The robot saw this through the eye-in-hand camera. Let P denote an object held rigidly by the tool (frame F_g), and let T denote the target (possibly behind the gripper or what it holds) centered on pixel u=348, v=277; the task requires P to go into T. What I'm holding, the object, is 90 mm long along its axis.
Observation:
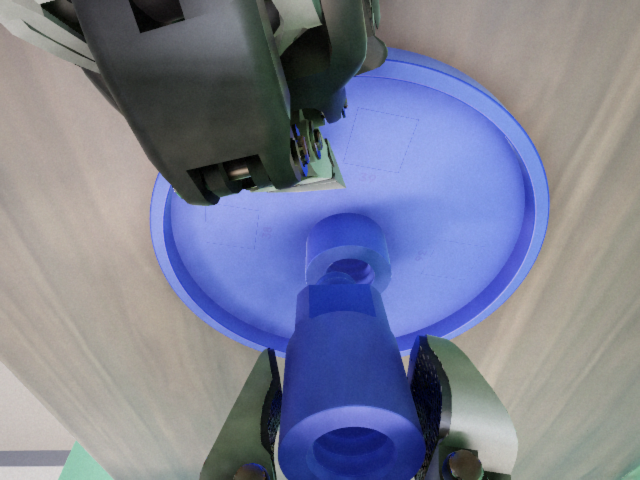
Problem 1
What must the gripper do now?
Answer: Tilt the object's rear end 2 deg left and 14 deg farther from the camera, pivoting on its leading end. Shift the object 7.0 mm right. Then guide it straight in.

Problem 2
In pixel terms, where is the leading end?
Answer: x=335, y=285

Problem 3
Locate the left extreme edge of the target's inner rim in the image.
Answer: x=322, y=278

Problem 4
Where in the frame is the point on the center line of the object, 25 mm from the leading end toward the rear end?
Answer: x=338, y=317

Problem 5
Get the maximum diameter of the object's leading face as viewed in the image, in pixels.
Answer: 36

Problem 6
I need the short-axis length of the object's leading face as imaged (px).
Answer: 30

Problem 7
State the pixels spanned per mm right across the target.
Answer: 2.0

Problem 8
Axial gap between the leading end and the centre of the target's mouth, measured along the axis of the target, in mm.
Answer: 5.4 mm

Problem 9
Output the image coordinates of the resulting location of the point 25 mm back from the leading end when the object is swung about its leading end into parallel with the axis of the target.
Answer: x=336, y=327

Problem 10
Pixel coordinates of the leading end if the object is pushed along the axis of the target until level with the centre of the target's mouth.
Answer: x=334, y=277
